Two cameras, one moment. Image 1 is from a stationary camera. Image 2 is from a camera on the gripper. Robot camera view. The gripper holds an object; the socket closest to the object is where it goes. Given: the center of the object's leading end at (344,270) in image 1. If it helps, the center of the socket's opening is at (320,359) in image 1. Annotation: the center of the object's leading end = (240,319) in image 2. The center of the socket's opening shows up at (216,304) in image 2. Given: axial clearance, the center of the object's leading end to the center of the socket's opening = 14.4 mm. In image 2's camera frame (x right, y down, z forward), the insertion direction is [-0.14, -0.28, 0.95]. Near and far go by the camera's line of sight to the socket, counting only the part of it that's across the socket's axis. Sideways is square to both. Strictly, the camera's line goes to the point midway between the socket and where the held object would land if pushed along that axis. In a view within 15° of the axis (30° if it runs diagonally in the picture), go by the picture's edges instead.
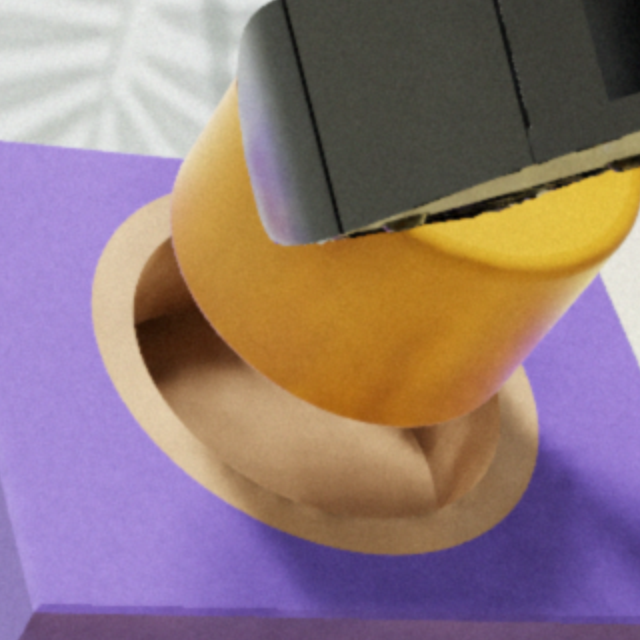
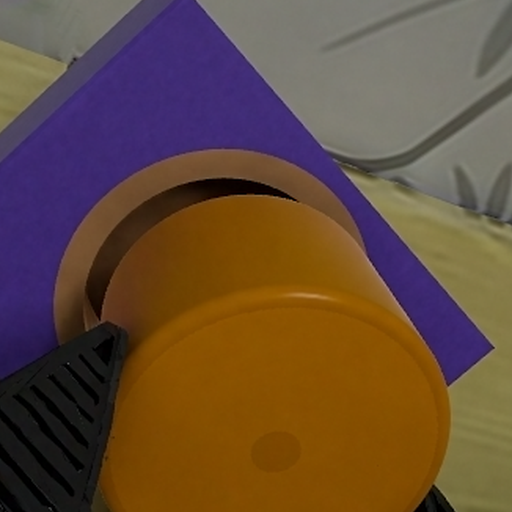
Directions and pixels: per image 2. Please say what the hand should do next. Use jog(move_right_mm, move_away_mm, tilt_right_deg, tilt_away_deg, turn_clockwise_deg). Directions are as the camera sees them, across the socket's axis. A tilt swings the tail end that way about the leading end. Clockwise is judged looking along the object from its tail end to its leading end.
jog(-3.3, 2.7, 5, -2, 0)
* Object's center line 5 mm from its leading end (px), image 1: (360,249)
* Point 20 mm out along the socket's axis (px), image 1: (377,265)
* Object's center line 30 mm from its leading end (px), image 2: (268,422)
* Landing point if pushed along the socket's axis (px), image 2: (226,287)
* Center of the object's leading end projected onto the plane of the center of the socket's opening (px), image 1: (304,337)
